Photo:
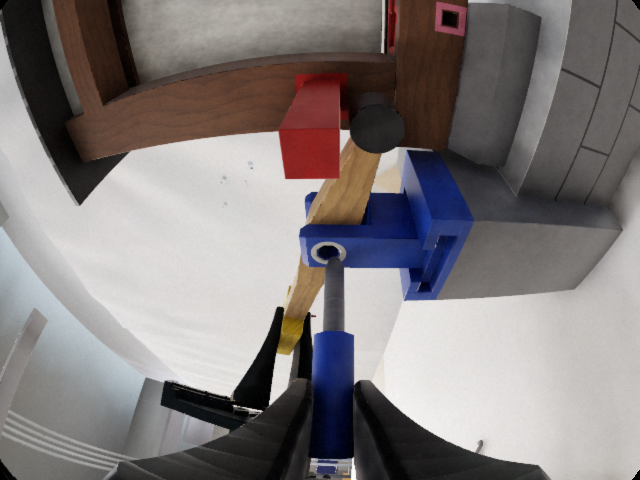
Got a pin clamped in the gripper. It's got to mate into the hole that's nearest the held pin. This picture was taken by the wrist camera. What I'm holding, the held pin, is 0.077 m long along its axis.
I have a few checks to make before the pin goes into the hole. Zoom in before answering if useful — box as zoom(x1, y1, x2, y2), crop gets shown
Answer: zoom(280, 230, 380, 330)
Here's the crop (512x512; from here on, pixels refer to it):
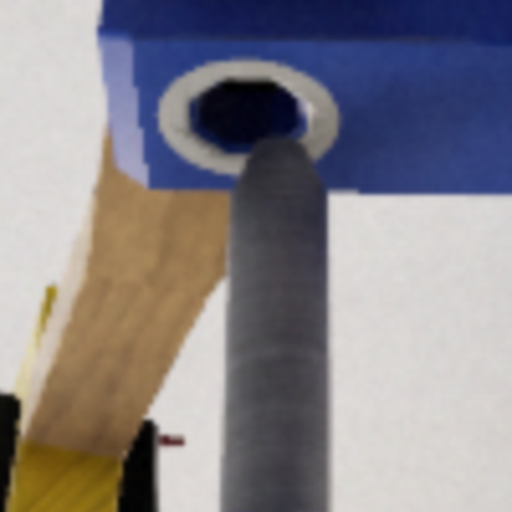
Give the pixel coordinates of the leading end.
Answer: (279, 149)
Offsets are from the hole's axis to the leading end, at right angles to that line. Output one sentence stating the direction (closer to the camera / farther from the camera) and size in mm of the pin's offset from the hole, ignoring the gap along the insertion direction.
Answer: The pin is 1.5 mm farther from the camera.
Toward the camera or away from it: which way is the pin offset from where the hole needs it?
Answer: Away
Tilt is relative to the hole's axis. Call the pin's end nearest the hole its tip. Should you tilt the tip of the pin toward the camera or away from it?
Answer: away
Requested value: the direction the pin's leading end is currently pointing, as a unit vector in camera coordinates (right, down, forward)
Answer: [0.04, -0.78, 0.63]
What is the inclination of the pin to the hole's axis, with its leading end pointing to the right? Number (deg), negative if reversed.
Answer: -0.7
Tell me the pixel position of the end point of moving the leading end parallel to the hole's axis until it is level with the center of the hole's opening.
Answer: (279, 133)
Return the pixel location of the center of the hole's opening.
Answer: (247, 120)
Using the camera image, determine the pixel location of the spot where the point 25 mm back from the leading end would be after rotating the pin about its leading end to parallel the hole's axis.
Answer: (272, 419)
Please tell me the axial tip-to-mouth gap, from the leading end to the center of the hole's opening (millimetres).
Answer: 1.8 mm
